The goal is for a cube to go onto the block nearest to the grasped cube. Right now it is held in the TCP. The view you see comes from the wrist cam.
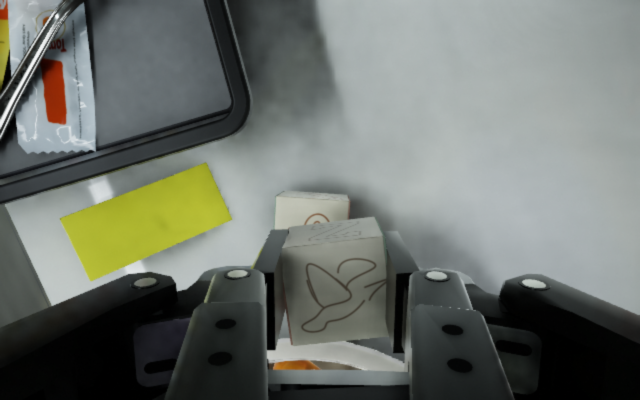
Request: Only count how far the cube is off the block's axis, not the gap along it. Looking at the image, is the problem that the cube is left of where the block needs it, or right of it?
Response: It's right of it.
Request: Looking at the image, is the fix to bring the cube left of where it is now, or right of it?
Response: The fix is to bring it left.
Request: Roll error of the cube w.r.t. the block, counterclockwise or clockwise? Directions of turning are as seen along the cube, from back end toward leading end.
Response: Counterclockwise
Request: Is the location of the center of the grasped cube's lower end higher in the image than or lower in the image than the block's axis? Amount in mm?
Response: Lower, 5.7 mm
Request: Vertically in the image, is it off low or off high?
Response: Low
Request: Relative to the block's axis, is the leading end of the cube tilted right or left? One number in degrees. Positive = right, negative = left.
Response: 0
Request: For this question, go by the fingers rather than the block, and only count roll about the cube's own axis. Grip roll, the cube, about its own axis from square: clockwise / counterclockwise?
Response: Counterclockwise
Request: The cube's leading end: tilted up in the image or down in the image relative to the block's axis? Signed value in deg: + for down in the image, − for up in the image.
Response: -3
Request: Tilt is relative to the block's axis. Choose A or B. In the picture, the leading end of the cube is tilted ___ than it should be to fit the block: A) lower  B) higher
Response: B
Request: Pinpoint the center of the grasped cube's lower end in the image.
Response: [337, 262]
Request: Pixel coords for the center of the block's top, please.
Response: [310, 234]
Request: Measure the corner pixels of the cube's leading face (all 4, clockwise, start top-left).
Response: [288, 226], [375, 216], [385, 297], [300, 306]
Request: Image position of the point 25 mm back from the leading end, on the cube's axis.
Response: [337, 287]
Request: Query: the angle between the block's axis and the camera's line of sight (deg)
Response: 11°
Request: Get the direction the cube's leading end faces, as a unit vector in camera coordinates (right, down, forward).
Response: [0.04, -0.14, 0.99]
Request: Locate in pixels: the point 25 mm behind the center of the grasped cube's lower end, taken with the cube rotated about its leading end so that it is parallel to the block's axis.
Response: [337, 283]
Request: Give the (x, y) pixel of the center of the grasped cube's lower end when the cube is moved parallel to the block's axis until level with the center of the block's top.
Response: [337, 248]
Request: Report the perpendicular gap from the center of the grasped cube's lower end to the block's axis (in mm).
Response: 12.3 mm
